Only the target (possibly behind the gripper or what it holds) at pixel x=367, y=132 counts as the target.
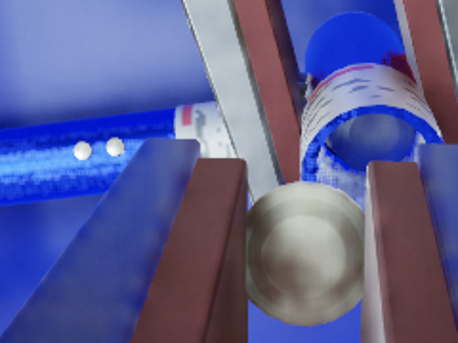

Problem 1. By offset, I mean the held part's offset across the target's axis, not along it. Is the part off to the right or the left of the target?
It's off to the left.
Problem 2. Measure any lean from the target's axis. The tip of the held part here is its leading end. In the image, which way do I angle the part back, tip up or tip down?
Tip up
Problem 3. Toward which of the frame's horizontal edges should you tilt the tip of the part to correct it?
Toward the top edge
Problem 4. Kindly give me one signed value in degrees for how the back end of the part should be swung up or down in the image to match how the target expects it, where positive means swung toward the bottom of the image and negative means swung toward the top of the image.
+14°
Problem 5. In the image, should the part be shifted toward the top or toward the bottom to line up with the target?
Toward the bottom
